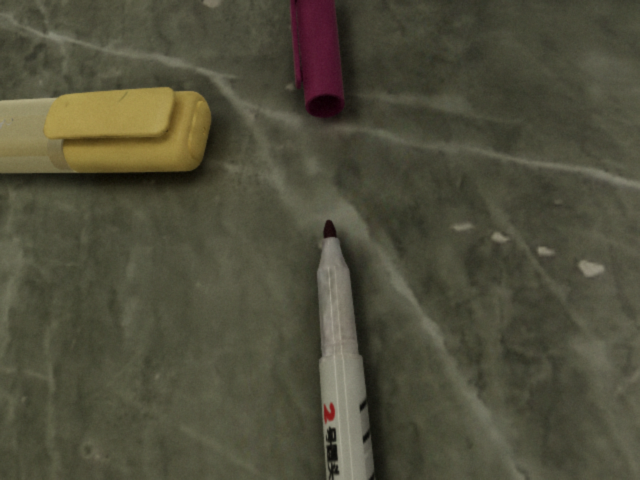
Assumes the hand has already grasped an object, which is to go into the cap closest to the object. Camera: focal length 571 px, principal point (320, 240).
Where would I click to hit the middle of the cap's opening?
(325, 106)
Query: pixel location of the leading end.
(328, 220)
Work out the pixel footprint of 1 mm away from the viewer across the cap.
2.2
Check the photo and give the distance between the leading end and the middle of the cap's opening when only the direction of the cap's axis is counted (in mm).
33.7
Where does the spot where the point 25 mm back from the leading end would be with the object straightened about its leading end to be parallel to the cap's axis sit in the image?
(337, 315)
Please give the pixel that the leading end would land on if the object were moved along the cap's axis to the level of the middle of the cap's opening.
(318, 110)
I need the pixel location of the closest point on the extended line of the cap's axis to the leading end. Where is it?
(335, 216)
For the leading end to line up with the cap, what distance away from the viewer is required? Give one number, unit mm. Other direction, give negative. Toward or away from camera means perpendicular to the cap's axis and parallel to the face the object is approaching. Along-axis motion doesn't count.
-1.7
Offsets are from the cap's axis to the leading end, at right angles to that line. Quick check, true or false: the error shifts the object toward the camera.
False
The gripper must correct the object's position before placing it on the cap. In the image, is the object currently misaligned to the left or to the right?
To the left
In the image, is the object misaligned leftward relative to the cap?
Yes
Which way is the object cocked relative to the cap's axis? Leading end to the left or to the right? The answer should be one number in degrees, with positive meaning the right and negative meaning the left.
0
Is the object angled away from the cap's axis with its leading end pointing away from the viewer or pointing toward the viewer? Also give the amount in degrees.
0°
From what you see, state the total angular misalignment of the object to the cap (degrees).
0
